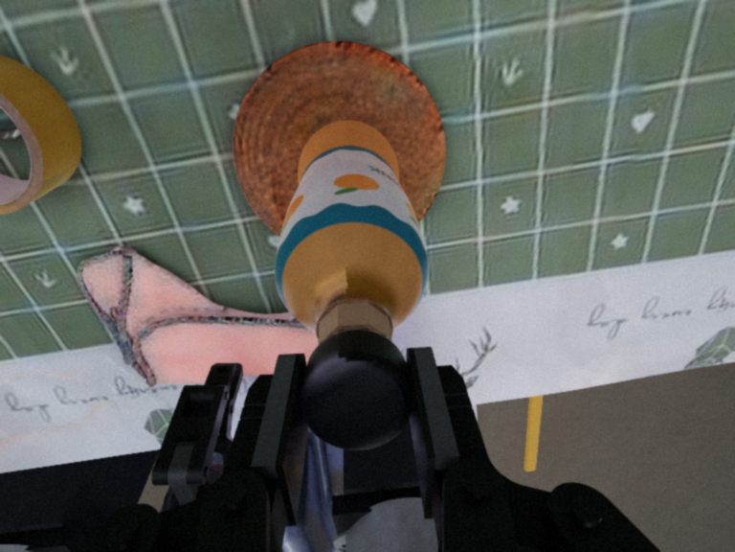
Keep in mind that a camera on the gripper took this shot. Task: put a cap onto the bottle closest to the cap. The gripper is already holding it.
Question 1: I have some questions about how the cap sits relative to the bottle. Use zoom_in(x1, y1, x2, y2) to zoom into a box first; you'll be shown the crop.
zoom_in(290, 270, 460, 440)
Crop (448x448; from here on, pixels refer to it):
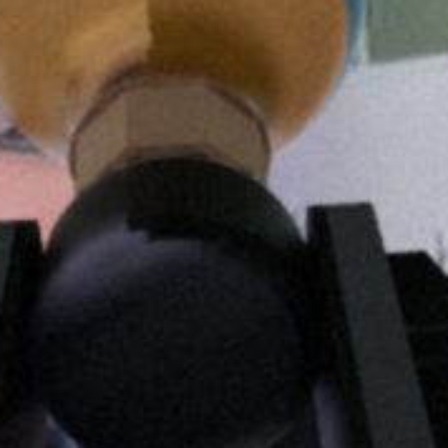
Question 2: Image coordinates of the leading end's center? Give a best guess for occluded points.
(175, 268)
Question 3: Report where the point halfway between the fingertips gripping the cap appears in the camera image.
(176, 317)
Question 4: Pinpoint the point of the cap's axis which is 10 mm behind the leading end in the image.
(176, 318)
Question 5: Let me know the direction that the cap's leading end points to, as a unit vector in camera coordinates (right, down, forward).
[-0.03, -0.32, 0.95]
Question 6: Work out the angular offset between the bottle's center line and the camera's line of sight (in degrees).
42
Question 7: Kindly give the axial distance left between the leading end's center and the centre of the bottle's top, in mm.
8
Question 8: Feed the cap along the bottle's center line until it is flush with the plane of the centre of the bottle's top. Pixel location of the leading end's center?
(173, 220)
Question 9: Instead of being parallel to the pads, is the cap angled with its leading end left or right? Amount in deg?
1° left
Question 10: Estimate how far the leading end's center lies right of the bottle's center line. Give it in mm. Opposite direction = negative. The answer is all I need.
0
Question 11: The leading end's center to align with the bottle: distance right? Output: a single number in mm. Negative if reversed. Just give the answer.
0
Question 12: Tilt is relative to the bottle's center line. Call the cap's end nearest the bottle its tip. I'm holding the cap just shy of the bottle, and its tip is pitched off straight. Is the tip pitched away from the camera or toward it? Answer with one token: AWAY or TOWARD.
AWAY
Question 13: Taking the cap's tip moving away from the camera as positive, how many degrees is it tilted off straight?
13°
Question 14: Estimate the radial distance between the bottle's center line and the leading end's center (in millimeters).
0
